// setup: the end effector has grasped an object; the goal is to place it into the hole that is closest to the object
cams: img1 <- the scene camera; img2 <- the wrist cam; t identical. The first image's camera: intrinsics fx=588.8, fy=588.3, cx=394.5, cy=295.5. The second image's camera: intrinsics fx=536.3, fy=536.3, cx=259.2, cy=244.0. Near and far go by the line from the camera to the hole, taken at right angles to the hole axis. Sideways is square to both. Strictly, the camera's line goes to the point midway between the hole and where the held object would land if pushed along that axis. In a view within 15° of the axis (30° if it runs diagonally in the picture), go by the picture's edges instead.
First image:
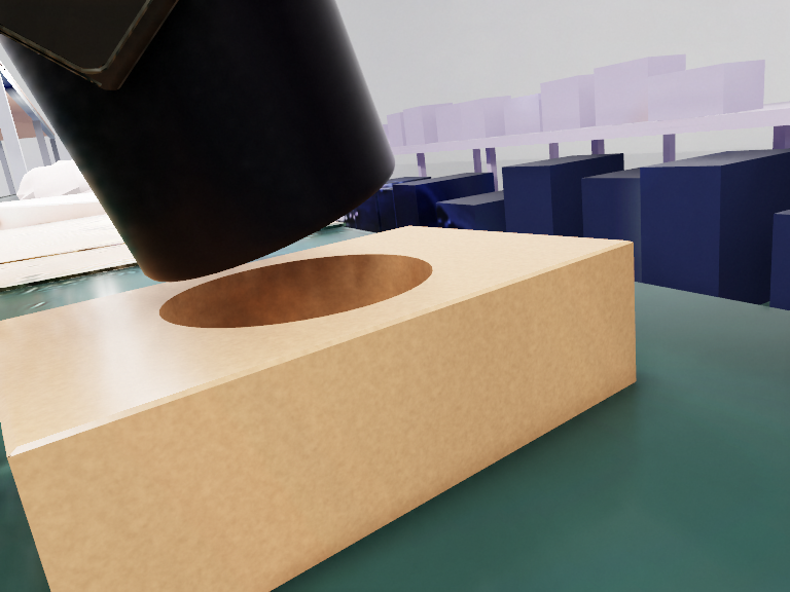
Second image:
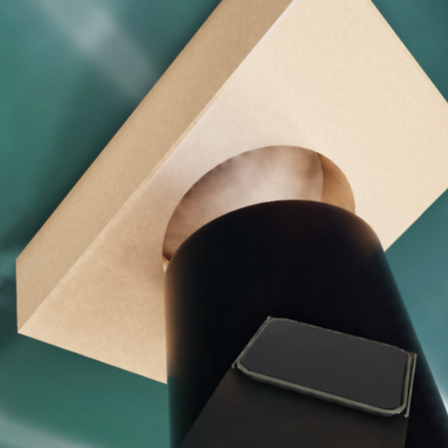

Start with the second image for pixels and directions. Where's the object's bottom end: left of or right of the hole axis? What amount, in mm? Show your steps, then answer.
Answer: Leading end at [274, 277], hole at [264, 240]
Gap along the axis ≈ 17.3 mm
Pushed straight in, it lands at [252, 243]
Its miss has a component of 10.9 px left
Scale that way ≈ 3.29 px/mm
Offset = 10.9 / 3.29 = 3.3 mm
Final answer: left, 3.3 mm
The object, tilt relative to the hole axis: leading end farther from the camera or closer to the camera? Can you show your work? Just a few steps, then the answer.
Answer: Leading end at [274, 277]
10 mm back along its center line: [280, 306]
If it were straight, that would be at [288, 299]
The difference has a component of 2.9 px farther from the camera
At about 2.56 px/mm, that's 2.9 / 2.56 = 1.1 mm
Its back end leans asin(1.1 / 10) = 6° that way, so its leading end points closer to the camera
Final answer: closer
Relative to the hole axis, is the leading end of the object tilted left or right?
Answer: right
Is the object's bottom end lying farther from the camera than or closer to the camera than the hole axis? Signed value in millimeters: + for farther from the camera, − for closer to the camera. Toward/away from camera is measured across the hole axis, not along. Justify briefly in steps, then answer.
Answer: The second image: leading end at [274, 277], hole at [264, 240]
The first image: leading end at [271, 212], hole at [299, 283]
Let g be the gap along the axis, d the offset away from the second image's camera, and s the offset to the right in the second image
s ≈ -3.3 mm
In the second image it looks 10.1 mm out along the axis: 0.65 g + 0.76 d + 0.01 s = 10.1
In the first image it looks 17.2 mm out along the axis: 0.98 g - 0.21 d + 0.03 s = 17.2
Solving: g = 17.3 mm, d = -1.5 mm
Final answer: -1.5
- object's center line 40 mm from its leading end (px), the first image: [183, 32]
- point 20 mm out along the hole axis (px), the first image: [285, 198]
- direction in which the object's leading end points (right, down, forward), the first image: [0.35, 0.84, 0.42]
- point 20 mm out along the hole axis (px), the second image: [290, 280]
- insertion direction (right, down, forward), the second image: [-0.36, -0.55, 0.76]
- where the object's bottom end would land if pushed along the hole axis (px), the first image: [284, 285]
